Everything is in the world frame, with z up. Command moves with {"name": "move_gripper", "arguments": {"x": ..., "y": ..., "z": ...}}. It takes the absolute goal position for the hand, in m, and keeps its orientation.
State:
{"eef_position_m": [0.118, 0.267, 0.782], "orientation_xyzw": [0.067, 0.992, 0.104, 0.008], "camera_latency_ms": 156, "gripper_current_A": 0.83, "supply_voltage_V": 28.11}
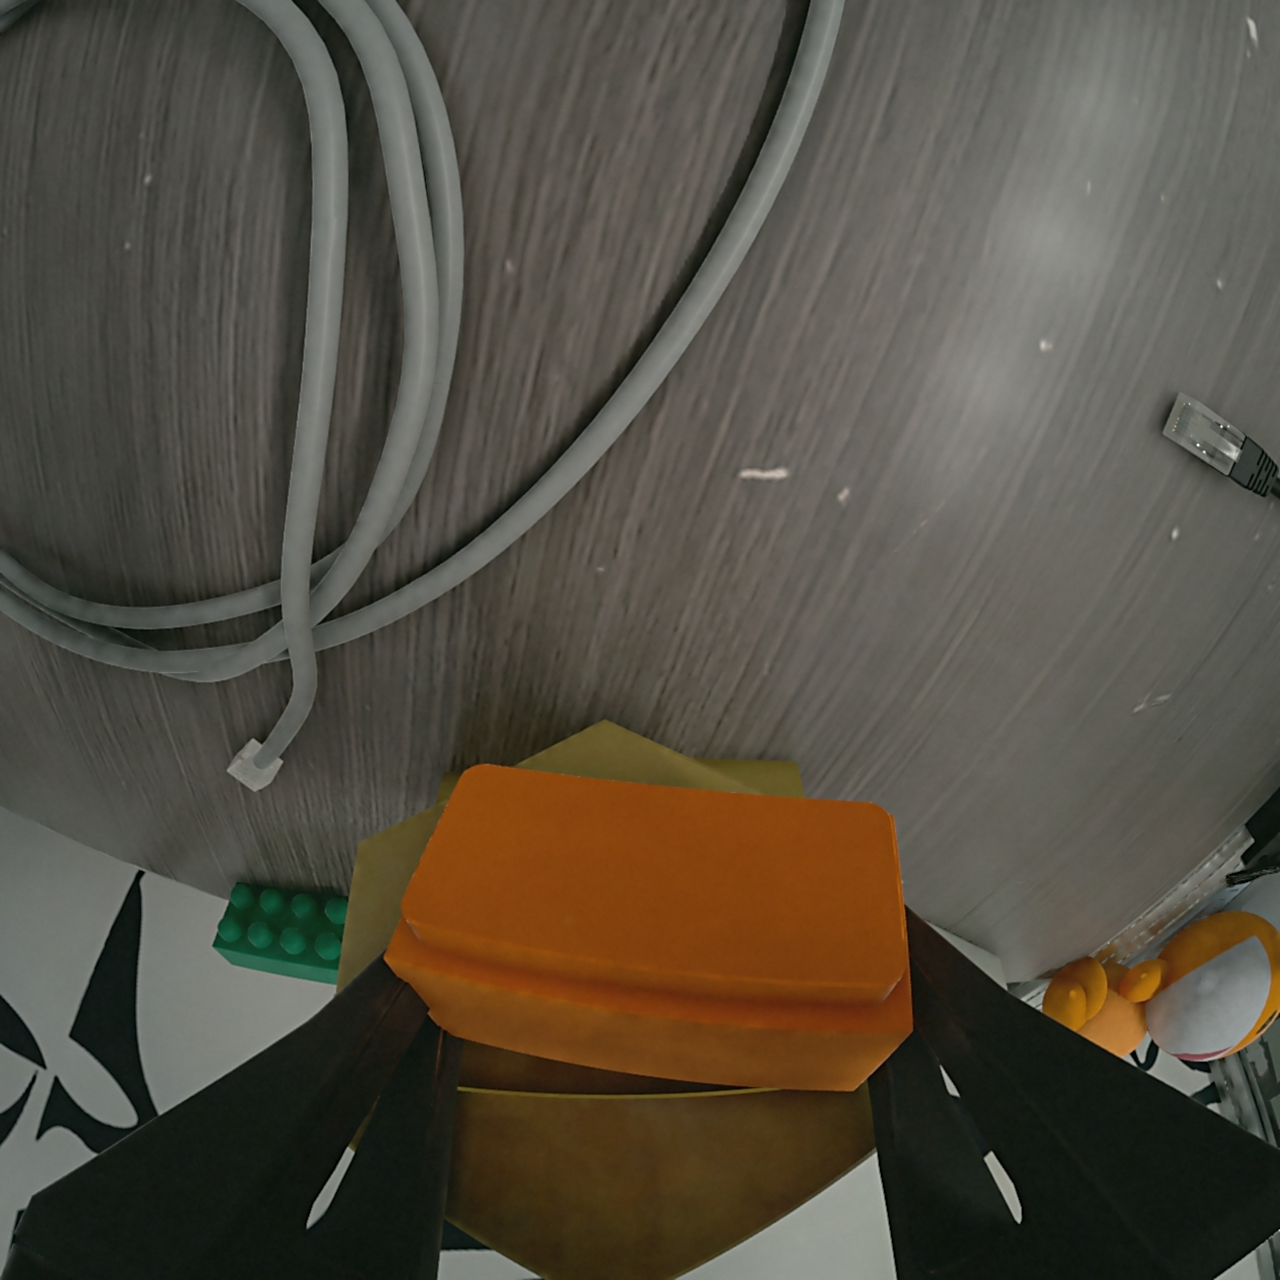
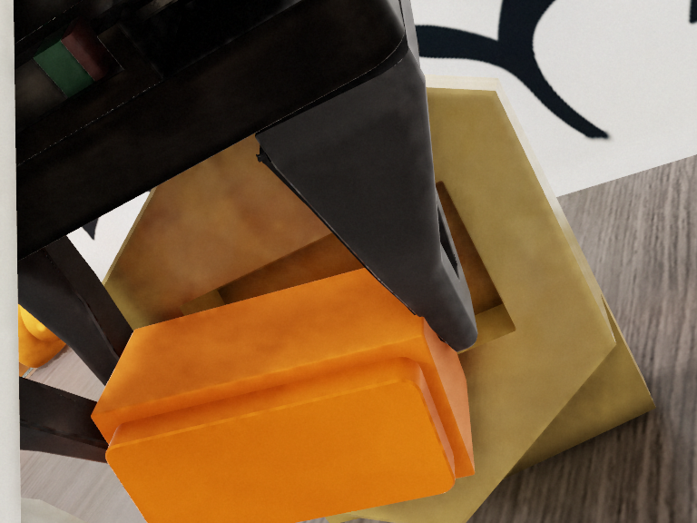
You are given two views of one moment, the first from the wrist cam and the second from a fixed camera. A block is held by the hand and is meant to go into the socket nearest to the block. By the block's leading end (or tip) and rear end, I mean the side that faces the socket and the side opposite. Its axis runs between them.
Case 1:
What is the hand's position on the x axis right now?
0.118
